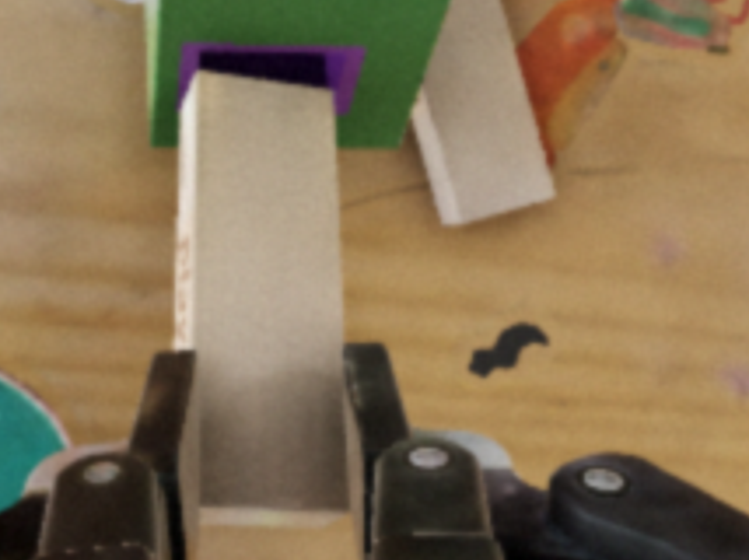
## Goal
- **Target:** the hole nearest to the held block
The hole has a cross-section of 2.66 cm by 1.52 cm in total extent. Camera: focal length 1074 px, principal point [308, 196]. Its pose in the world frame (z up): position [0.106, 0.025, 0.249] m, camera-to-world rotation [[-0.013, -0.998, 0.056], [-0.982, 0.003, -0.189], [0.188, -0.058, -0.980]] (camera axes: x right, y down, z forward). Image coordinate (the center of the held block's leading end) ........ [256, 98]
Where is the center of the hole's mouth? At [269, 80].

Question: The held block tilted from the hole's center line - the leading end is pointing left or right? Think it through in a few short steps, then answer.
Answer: Leading end at [256, 98]
50 mm back along its center line: [258, 364]
If it were straight, that would be at [283, 343]
The difference has a component of 28.5 px left
At about 6.33 px/mm, that's 28.5 / 6.33 = 4.5 mm
Its tail end leans asin(4.5 / 50) = 5° that way, so its leading end points right
Answer: Right

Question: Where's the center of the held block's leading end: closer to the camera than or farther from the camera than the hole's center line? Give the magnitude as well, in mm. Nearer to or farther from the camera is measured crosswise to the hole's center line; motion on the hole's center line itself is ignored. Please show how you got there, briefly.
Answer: Leading end at [256, 98], hole at [269, 80]
Gap along the axis ≈ 4.3 mm
Pushed straight in, it lands at [254, 81]
Its miss has a component of 1.1 px closer to the camera
Scale that way ≈ 3.61 px/mm
Offset = 1.1 / 3.61 = 0.3 mm
Answer: Closer, 0.3 mm

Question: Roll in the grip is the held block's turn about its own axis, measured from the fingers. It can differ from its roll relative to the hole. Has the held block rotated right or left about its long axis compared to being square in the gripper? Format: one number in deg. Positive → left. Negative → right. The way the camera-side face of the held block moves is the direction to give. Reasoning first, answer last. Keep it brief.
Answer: Across its leading end, its midline runs from [188, 89] to [322, 108]
Square in the fingers, that would run from [187, 99] to [325, 97]
So it's rolled about 17° right
Answer: -17

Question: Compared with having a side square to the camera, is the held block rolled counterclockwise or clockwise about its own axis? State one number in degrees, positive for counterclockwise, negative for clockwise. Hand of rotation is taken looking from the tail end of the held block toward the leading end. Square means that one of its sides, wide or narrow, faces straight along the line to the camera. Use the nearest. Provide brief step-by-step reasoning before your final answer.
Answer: Across its leading end, its midline runs from [188, 89] to [322, 108]
Square to the camera, that would run from [186, 98] to [325, 98]
So it's rolled about 15° clockwise
Answer: -15

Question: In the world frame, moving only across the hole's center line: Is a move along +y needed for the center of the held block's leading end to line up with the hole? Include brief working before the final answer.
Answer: Move right ≈ 2.7 mm, along [0.10, -0.98, 0.16]
Move farther from the camera ≈ 0.3 mm, along [-0.53, -0.19, -0.83]
y: 2.7 × -0.98 + 0.3 × -0.19 = -2.7 mm
Answer: No

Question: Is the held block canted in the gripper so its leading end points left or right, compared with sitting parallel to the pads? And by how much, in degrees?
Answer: Right, 1 degree

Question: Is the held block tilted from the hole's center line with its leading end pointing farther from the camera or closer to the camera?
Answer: Closer

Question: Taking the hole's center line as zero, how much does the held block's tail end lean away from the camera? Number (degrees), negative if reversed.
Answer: 9

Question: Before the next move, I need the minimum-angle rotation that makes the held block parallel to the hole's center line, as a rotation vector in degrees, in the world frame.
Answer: [2, 9, 3]

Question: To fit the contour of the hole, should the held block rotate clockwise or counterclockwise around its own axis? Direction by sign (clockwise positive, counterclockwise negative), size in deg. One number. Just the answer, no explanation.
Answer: -8

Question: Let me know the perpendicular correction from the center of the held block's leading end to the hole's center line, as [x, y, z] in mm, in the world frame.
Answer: [0.1, -2.7, 0.2]

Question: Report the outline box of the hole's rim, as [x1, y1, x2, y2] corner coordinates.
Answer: [194, 50, 347, 108]

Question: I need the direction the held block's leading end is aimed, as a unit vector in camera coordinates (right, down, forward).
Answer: [-0.03, -0.90, 0.44]

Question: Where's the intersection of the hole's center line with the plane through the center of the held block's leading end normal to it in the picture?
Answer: [271, 98]
